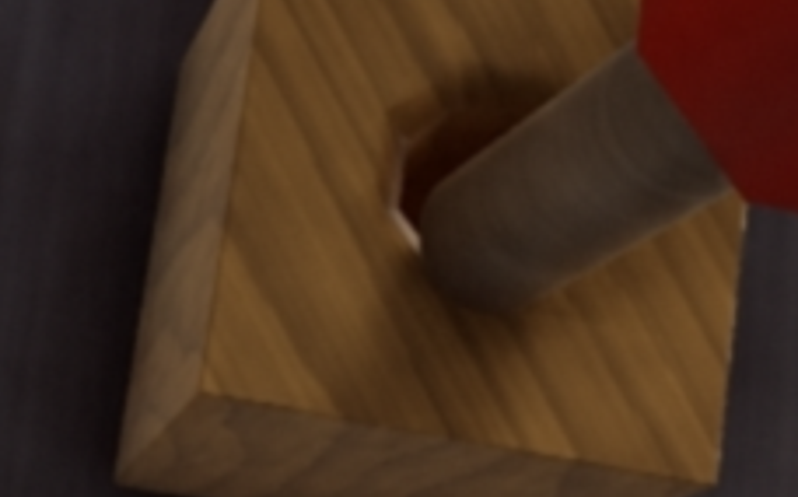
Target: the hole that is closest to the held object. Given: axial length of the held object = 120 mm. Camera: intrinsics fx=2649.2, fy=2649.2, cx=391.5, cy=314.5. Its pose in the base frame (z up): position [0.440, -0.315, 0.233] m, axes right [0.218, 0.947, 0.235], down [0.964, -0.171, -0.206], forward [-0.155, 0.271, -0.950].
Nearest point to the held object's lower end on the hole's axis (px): [501, 179]
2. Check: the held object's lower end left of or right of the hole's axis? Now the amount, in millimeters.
Left, 0.9 mm
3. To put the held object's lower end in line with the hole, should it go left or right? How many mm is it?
Right, 0.9 mm
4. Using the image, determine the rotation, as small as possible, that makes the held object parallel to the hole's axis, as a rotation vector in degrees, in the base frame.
[6, -1, 0]
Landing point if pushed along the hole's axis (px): [481, 246]
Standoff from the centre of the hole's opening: 1.0 mm
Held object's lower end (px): [486, 242]
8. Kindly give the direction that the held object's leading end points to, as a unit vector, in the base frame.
[-0.01, -0.10, -1.00]
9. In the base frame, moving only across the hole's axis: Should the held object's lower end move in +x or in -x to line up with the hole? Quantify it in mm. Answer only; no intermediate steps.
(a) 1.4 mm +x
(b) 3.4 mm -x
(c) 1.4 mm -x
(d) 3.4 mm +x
b
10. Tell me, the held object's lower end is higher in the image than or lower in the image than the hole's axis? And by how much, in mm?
Lower, 3.7 mm
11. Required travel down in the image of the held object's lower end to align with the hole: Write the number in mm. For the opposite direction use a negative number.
-3.7
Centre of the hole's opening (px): [496, 183]
